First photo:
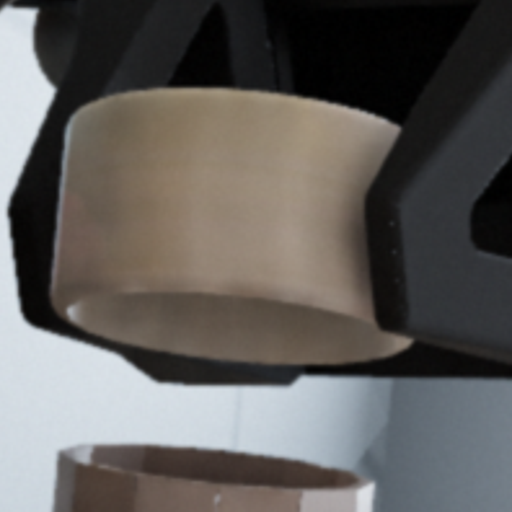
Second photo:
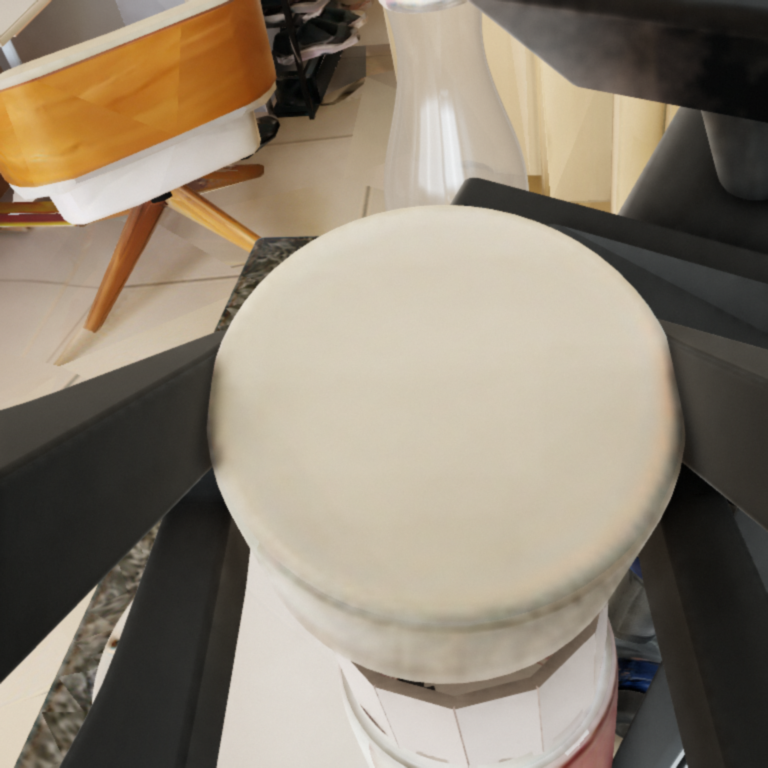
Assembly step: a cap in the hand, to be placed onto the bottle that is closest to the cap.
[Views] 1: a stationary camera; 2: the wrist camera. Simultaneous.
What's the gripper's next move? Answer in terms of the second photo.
Tilt the cap's rear end 4.5° left and 14.3° farther from the camera, pivoting on its leading end. Then guide it straight on.
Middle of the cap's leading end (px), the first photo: (232, 330)
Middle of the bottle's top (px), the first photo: (216, 465)
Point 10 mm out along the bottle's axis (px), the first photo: (225, 373)
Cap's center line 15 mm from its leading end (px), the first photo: (245, 195)
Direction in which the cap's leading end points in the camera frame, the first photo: [-0.09, 0.99, -0.14]
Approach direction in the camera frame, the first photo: [-0.09, 0.99, 0.12]
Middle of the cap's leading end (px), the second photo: (440, 487)
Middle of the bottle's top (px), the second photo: (457, 562)
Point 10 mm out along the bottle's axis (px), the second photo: (449, 513)
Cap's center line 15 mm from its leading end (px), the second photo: (441, 422)
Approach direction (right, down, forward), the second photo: [0.16, 0.68, 0.72]
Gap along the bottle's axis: 14.7 mm
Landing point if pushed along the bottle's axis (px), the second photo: (454, 562)
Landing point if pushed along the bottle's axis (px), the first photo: (219, 465)
